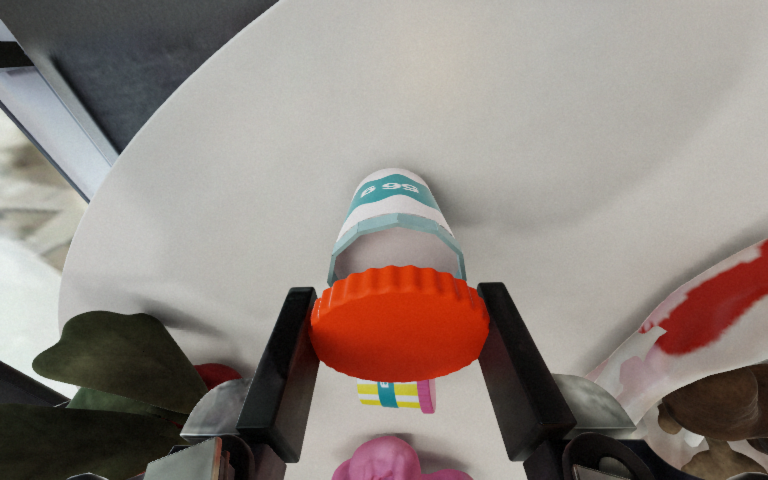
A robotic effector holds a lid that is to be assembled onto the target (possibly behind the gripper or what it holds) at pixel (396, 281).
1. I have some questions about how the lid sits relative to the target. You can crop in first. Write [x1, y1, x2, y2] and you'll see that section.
[290, 210, 530, 450]
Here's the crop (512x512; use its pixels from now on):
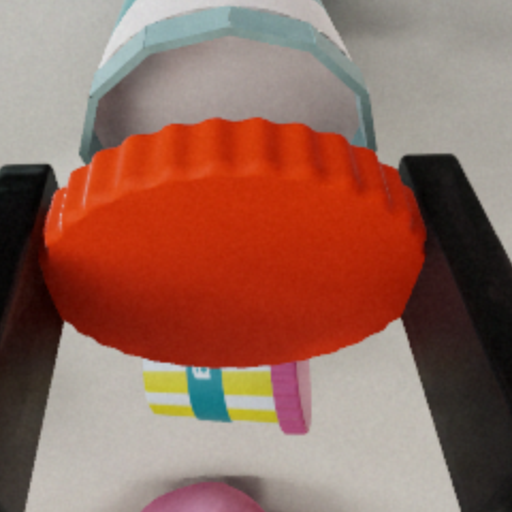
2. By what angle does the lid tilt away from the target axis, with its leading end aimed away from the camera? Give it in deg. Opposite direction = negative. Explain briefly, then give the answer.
If it were straight, the lid would be seen about 53° from end-on
It's seen about 58° from end-on
Its tail end leans 58 - 53 = 5° farther from the camera, so its leading end points closer to the camera
=> -5
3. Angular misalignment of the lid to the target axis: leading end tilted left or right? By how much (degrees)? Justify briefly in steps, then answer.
Leading end at [230, 240]
10 mm back along its center line: [233, 308]
If it were straight, that would be at [233, 305]
The difference has a component of 0.3 px left
At about 7.75 px/mm, that's 0.3 / 7.75 = 0.0 mm
Its tail end leans asin(0.0 / 10) = 0° that way
=> 0°
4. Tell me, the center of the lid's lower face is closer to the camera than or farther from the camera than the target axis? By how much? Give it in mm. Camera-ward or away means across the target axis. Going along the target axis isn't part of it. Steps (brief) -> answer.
Leading end at [230, 240], target at [227, 152]
Gap along the axis ≈ 12.1 mm
Pushed straight on, it lands at [227, 176]
Its miss has a component of 23.6 px farther from the camera
Scale that way ≈ 4.47 px/mm
Offset = 23.6 / 4.47 = 5.3 mm
=> 5.3 mm farther
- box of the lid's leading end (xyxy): [46, 113, 416, 323]
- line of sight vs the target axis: 45°
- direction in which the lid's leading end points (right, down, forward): [0.00, -0.66, 0.76]
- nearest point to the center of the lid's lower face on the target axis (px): [231, 215]
